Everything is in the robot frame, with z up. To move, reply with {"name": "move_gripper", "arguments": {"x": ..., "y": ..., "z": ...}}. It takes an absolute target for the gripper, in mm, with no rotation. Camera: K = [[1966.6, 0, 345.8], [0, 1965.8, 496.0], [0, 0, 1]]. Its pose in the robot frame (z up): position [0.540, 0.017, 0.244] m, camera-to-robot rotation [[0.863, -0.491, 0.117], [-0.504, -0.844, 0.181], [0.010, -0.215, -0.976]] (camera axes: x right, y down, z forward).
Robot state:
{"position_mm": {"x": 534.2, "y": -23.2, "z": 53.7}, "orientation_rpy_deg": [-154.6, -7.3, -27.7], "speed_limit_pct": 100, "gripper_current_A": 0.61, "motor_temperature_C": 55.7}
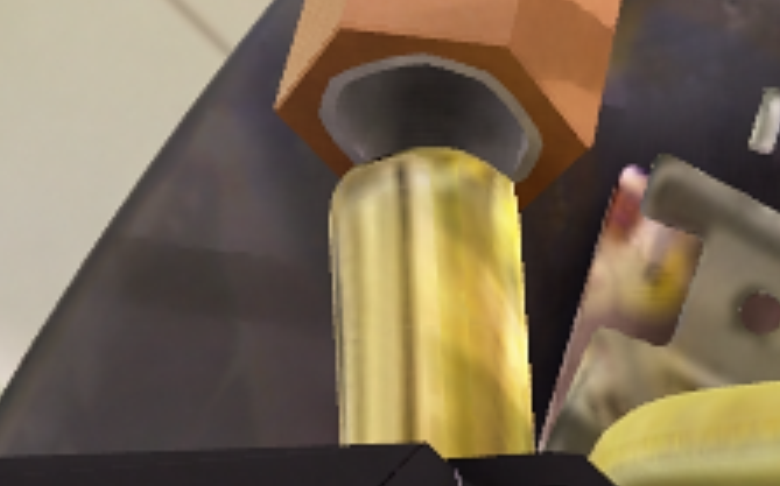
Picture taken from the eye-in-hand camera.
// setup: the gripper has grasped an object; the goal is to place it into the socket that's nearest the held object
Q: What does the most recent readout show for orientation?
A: [-154.6, -7.3, -27.7]
